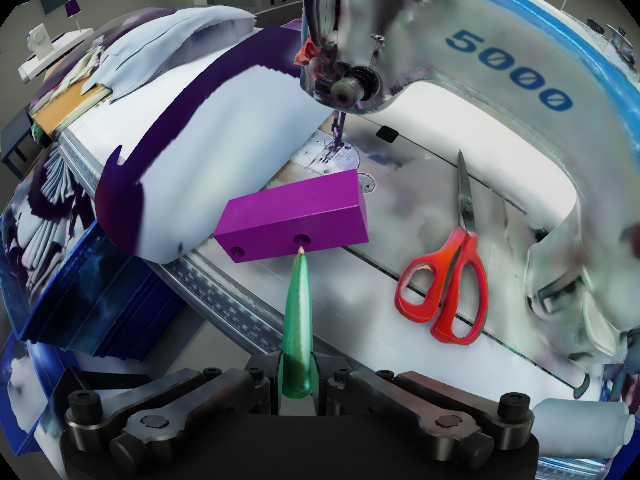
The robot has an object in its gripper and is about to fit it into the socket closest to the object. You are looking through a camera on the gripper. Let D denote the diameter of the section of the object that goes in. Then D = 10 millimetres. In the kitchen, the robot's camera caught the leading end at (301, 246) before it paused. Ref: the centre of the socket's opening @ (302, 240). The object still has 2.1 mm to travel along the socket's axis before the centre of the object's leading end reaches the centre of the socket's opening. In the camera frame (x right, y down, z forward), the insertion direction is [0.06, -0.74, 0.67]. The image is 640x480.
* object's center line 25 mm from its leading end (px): (299, 280)
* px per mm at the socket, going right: 1.5
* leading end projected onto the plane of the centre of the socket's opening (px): (301, 244)
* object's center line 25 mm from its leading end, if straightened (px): (296, 277)
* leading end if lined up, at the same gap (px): (301, 242)

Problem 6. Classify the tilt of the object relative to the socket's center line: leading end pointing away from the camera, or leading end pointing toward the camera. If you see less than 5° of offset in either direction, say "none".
toward

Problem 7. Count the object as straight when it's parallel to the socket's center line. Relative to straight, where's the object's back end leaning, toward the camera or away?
It's leaning away from the camera.

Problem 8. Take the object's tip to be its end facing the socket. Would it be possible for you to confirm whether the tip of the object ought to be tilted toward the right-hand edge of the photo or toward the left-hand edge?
It ought to be tilted toward the right-hand edge.

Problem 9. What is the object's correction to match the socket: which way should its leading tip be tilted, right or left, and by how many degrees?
Right, 5 degrees

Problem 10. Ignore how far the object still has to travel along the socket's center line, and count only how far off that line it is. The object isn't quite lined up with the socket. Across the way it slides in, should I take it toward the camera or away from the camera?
toward

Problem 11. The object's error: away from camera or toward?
Away from the camera.
